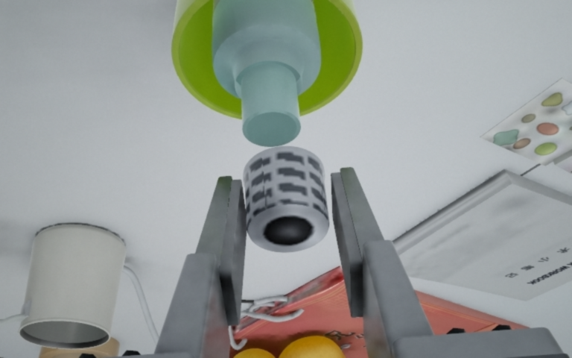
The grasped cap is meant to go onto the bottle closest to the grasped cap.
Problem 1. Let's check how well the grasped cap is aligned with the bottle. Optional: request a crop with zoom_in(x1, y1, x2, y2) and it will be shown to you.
zoom_in(170, 70, 370, 270)
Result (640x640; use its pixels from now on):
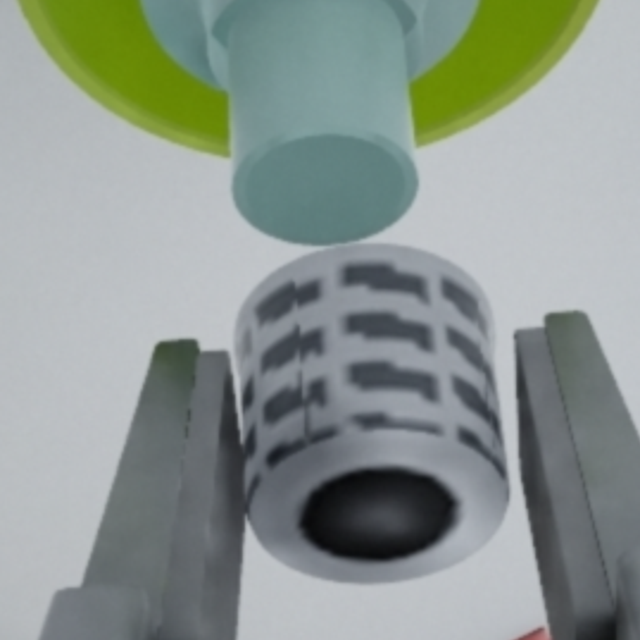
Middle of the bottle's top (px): (325, 188)
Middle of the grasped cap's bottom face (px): (364, 335)
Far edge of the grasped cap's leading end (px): (368, 418)
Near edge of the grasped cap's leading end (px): (358, 243)
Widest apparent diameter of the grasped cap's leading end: 261 px
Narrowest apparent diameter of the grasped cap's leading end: 174 px
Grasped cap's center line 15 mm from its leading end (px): (373, 448)
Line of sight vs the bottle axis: 50°
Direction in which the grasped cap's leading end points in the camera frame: [-0.06, -0.75, 0.66]
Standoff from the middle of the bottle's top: 15.0 mm
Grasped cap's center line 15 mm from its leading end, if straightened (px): (373, 459)
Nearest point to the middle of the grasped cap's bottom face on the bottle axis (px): (332, 302)
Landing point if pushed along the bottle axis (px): (356, 223)
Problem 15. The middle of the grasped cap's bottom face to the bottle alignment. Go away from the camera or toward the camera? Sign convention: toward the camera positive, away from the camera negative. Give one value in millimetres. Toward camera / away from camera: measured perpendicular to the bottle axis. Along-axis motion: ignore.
6.2
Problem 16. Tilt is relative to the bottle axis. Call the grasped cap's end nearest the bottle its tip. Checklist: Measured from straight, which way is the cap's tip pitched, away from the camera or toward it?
The tip is pitched 7° away from the camera.
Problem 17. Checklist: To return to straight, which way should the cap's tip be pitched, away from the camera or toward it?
The tip should be pitched 7° toward the camera.
